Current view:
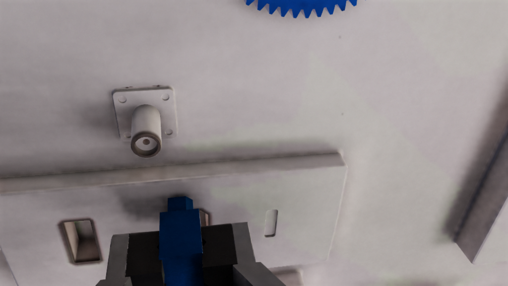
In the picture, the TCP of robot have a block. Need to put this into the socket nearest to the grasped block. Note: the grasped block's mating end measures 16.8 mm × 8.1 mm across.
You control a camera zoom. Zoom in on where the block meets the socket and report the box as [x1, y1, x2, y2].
[90, 106, 270, 286]
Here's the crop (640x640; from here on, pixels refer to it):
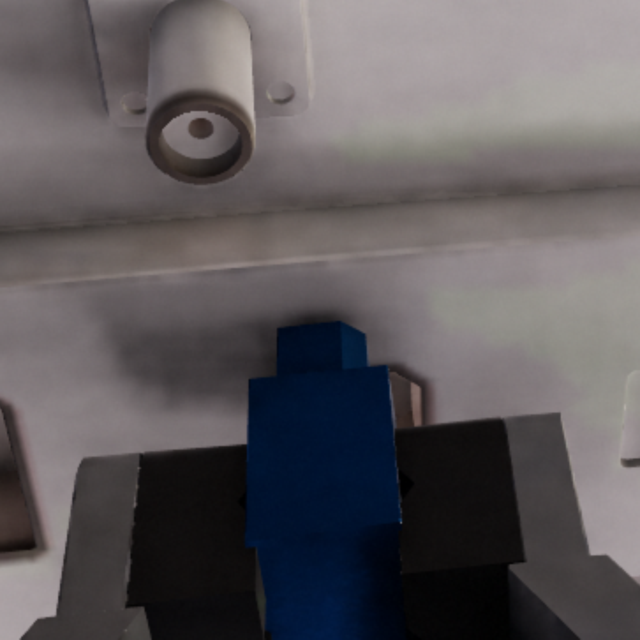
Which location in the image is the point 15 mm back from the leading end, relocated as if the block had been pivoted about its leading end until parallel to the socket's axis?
[338, 510]
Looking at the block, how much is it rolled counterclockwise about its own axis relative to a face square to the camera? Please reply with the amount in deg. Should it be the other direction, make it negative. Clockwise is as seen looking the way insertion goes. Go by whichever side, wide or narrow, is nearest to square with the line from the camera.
5
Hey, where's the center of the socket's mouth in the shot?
[365, 446]
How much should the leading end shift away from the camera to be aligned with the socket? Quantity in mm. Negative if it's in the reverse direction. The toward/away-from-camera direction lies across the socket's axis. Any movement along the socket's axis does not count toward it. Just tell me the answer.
10.5
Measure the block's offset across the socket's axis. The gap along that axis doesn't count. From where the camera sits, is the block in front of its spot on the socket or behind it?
in front
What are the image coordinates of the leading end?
[330, 386]
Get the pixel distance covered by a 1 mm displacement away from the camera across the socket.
6.9
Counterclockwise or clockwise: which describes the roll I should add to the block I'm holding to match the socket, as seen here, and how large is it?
Clockwise, 3°.
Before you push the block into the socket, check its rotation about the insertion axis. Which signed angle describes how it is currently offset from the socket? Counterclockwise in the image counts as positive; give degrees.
+3°
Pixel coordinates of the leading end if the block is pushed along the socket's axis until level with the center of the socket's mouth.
[329, 374]
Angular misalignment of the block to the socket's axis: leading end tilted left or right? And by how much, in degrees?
1 degree right
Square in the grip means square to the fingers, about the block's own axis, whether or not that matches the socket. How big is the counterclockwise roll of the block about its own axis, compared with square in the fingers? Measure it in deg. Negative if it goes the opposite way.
2
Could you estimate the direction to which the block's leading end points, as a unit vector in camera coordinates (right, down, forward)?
[-0.16, -0.59, 0.79]
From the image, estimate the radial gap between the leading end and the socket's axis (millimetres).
10.8
